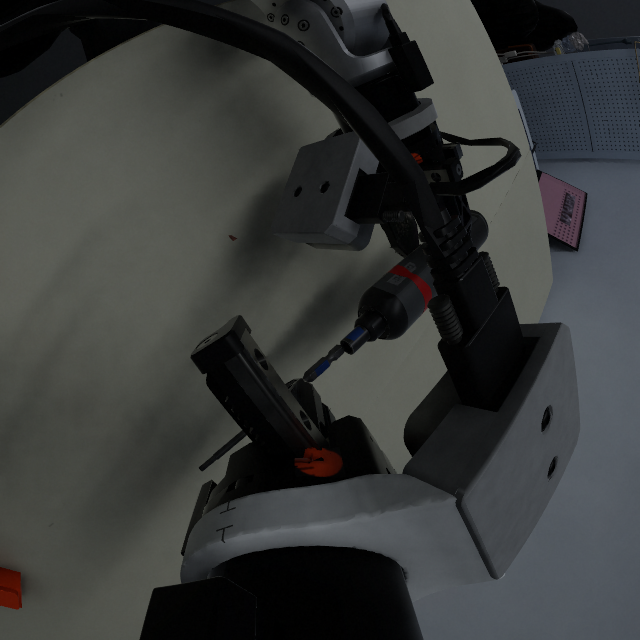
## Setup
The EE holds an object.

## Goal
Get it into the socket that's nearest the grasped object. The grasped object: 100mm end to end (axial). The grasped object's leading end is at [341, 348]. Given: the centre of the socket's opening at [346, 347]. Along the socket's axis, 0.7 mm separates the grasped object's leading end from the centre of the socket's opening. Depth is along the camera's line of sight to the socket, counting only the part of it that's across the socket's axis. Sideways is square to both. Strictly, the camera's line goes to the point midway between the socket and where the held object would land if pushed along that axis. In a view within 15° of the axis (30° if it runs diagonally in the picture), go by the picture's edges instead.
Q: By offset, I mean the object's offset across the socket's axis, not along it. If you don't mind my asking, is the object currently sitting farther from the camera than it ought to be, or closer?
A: farther

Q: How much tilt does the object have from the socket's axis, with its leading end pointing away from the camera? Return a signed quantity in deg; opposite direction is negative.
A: -0.9
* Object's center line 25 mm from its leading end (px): [309, 376]
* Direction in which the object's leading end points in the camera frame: [0.69, -0.56, 0.45]
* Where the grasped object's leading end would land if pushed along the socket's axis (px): [341, 347]
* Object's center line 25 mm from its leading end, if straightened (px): [310, 376]
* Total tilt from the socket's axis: 0.9°
